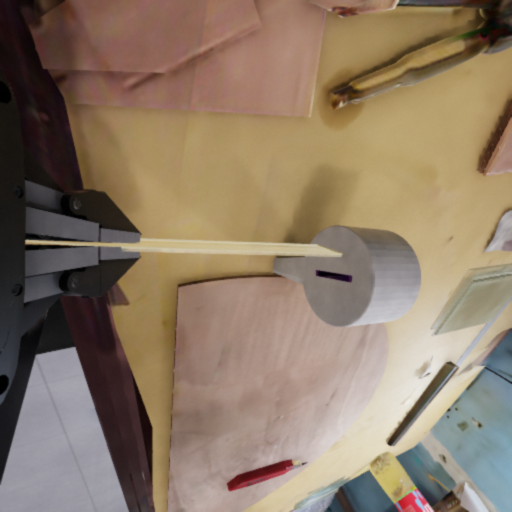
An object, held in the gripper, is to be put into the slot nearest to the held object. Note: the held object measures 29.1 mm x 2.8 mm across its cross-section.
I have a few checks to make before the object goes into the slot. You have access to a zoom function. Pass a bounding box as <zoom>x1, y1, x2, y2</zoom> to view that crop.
<zoom>150, 150, 380, 380</zoom>
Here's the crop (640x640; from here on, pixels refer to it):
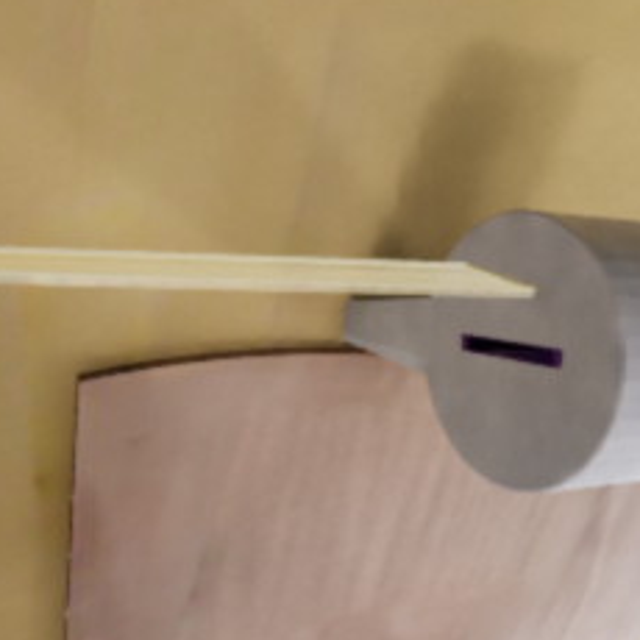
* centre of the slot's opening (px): (507, 349)
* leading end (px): (503, 279)
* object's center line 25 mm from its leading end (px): (407, 276)
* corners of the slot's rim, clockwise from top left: (467, 335), (554, 349), (553, 366), (466, 350)
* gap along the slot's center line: 4 mm
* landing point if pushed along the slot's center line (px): (515, 279)
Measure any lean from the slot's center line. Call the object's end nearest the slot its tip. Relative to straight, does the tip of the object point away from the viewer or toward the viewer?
toward
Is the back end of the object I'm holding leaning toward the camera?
No.
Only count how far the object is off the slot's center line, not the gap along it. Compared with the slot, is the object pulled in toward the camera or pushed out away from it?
Pulled in
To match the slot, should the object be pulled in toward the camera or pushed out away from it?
Pushed out
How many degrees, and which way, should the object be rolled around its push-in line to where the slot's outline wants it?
10° counterclockwise.
